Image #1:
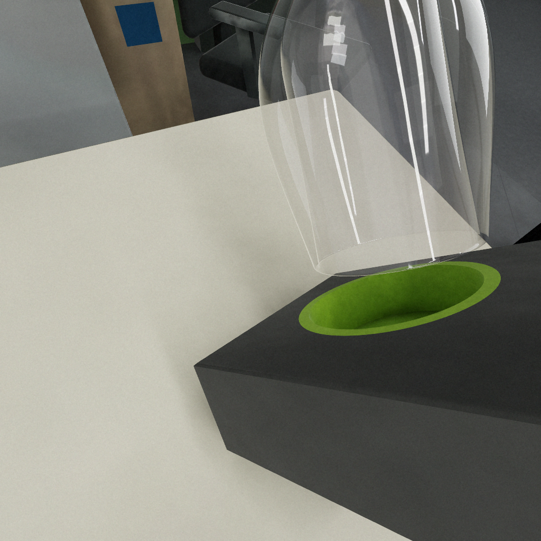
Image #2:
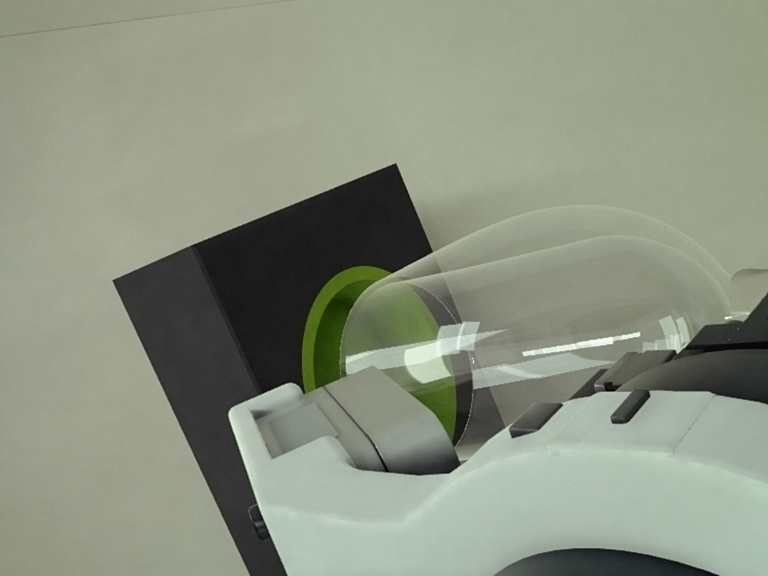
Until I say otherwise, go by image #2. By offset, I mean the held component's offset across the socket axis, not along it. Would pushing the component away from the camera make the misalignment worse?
No
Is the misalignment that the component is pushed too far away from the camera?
No
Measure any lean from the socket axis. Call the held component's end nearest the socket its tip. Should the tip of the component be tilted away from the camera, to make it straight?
No
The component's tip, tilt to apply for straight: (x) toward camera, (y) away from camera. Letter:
x
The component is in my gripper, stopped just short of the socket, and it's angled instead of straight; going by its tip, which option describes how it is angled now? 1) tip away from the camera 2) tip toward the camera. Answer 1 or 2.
1
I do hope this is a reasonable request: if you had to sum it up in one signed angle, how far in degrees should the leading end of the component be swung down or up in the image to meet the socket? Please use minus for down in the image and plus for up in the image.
-2°
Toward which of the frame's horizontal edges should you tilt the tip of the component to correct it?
Toward the bottom edge
